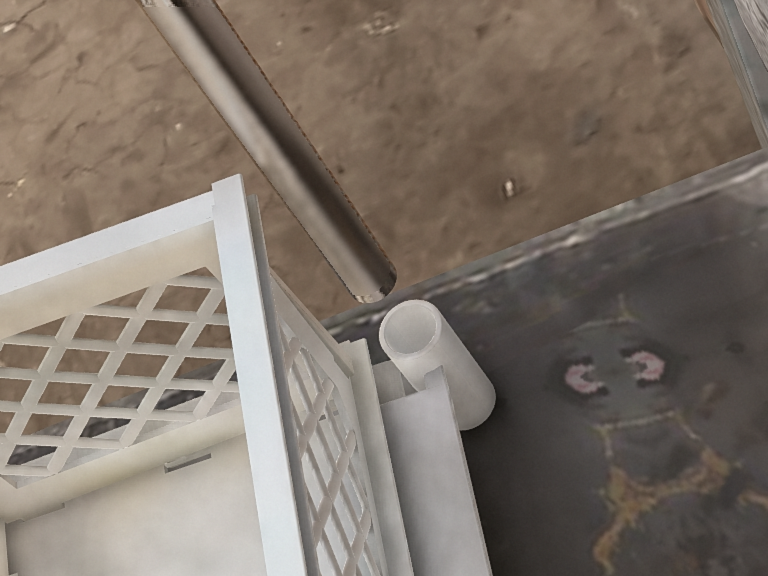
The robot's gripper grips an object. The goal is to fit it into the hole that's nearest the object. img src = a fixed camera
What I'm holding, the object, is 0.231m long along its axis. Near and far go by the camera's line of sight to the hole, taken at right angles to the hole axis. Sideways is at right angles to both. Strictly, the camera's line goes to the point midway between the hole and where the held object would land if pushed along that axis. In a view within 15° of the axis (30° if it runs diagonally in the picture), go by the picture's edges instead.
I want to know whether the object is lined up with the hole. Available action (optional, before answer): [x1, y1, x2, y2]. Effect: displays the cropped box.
[260, 170, 500, 410]
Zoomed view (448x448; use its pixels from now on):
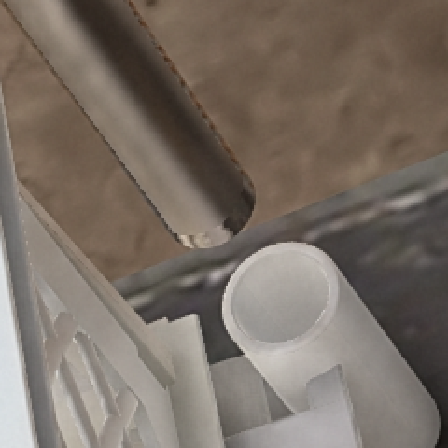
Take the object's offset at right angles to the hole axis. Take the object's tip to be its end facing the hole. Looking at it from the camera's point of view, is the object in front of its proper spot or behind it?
behind
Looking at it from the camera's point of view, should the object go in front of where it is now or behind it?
front
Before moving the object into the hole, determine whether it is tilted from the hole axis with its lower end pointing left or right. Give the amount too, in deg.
1° left
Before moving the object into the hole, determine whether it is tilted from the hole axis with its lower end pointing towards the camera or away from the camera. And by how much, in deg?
2° away
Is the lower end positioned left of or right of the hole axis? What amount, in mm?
0.1 mm left
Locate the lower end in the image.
(208, 204)
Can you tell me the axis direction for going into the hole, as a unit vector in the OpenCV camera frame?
[0.35, 0.46, 0.82]
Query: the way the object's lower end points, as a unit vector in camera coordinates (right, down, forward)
[0.32, 0.45, 0.83]
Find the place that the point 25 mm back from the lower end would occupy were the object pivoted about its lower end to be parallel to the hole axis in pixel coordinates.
(150, 128)
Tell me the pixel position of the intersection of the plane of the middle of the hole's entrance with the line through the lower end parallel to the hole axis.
(251, 259)
